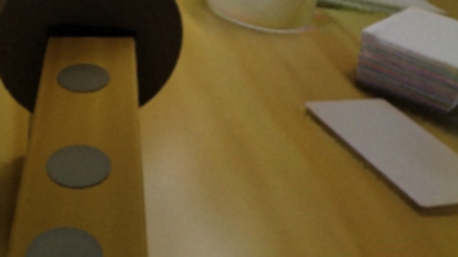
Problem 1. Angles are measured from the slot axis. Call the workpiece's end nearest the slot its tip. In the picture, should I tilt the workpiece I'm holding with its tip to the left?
Yes

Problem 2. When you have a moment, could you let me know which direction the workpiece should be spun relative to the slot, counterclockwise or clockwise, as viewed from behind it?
Clockwise

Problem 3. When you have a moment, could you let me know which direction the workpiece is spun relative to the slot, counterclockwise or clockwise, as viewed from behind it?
Counterclockwise
